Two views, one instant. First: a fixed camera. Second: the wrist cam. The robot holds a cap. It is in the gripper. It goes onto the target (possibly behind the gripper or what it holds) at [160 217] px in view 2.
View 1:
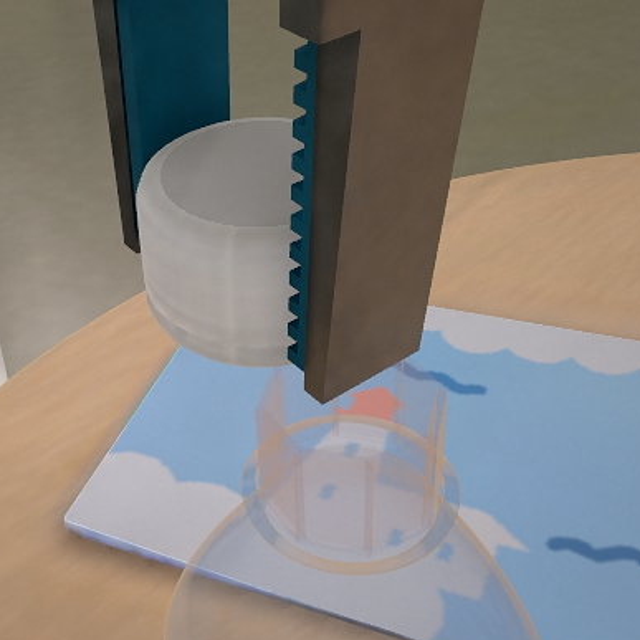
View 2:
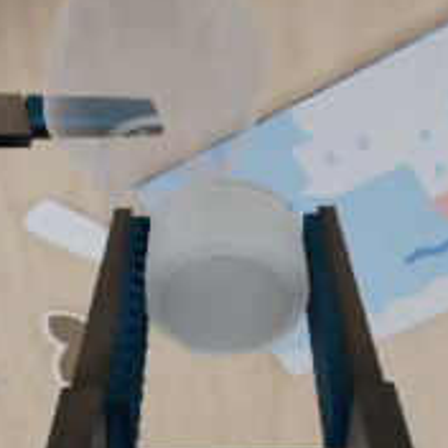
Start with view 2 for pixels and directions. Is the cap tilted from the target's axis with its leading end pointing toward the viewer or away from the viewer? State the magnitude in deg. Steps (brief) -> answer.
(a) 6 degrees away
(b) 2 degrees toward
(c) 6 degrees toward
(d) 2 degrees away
If it were straight, the cap would be seen about 41° from end-on
It's seen about 39° from end-on
Its rear end leans 41 - 39 = 2° toward the viewer, so its leading end points away from the viewer
So: d

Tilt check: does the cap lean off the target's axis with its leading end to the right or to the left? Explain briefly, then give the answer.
Leading end at (224, 234)
20 mm back along its center line: (225, 299)
If it were straight, that would be at (234, 300)
The difference has a component of 9.3 px to the left
At about 5.12 px/mm, that's 9.3 / 5.12 = 1.8 mm
Its rear end leans asin(1.8 / 20) = 5° that way, so its leading end points to the right
So: Right

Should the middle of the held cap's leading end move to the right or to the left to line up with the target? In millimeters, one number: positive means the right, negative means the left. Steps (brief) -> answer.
Leading end at (224, 234), target at (160, 217)
Gap along the axis ≈ 12.6 mm
Pushed straight on, it lands at (219, 198)
Its miss has a component of 60.7 px to the right
Scale that way ≈ 4.33 px/mm
Offset = 60.7 / 4.33 = 14.0 mm
So: -14.0

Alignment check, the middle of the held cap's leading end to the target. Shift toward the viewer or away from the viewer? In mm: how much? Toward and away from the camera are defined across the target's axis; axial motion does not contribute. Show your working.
View 2: leading end at (224, 234), target at (160, 217)
View 1: leading end at (261, 299), target at (351, 399)
Let g be the gap along the axis, d the offset away from view 2's camera, and s the offset to the right in view 2
s ≈ 14.0 mm
In view 2 it looks 4.3 mm out along the axis: 0.63 g + 0.77 d - 0.05 s = 4.3
In view 1 it looks -12.7 mm across the axis (right is positive): 0.7 d - 0.71 s = -12.7
Solving: g = 12.8 mm, d = -3.9 mm
So: 3.9 mm away

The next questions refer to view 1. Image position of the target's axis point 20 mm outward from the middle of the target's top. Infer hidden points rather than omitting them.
(351, 282)

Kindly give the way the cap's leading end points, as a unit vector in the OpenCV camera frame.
[0.08, 0.76, 0.65]

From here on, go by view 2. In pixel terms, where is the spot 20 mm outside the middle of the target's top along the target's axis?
(163, 278)

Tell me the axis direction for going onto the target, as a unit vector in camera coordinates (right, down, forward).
[-0.11, -0.58, 0.81]

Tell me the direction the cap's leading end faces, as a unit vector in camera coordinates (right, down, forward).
[-0.01, -0.56, 0.83]

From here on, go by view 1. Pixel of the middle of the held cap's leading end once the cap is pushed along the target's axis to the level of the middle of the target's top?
(265, 368)

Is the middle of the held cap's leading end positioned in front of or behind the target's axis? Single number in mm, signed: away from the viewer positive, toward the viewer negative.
7.7

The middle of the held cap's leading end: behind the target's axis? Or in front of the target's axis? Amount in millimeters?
7.7 mm behind

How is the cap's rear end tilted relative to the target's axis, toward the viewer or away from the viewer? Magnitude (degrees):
5 degrees toward
